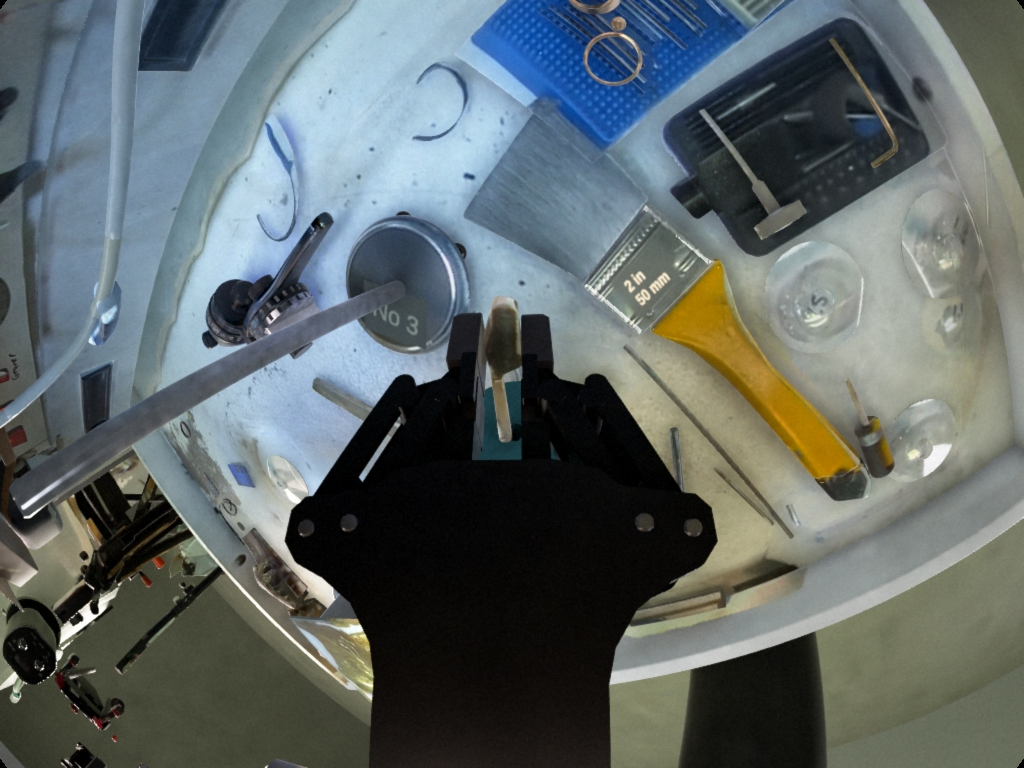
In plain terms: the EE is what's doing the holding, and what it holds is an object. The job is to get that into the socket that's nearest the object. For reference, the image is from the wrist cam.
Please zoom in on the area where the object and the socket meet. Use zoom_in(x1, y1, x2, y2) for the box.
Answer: zoom_in(460, 380, 560, 480)
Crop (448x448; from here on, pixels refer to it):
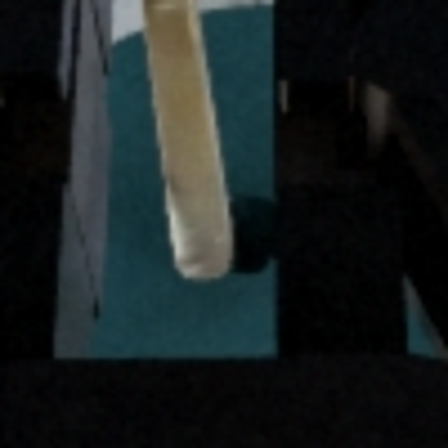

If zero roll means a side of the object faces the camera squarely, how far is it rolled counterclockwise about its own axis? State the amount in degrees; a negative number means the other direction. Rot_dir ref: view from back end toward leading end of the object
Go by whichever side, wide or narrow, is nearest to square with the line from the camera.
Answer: -6

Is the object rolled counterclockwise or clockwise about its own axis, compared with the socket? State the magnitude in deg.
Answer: 19 degrees counterclockwise

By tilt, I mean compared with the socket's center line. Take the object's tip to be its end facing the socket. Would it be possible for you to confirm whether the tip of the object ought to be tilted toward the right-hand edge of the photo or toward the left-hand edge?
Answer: It ought to be tilted toward the right-hand edge.

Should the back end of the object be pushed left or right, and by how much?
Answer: Left, 5°

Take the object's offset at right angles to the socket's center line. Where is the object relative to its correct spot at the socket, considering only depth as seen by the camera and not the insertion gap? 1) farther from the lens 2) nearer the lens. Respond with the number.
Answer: 2

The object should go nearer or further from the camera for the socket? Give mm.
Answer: Further, 1.7 mm.

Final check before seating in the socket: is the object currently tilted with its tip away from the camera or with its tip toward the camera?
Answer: It is tilted with its tip 3° toward the camera.
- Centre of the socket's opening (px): (238, 233)
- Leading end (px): (205, 257)
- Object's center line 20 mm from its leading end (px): (185, 114)
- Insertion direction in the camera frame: [0.14, 0.60, 0.79]
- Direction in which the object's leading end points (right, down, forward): [0.07, 0.66, 0.75]
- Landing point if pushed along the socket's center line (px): (205, 259)
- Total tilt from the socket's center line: 6 degrees
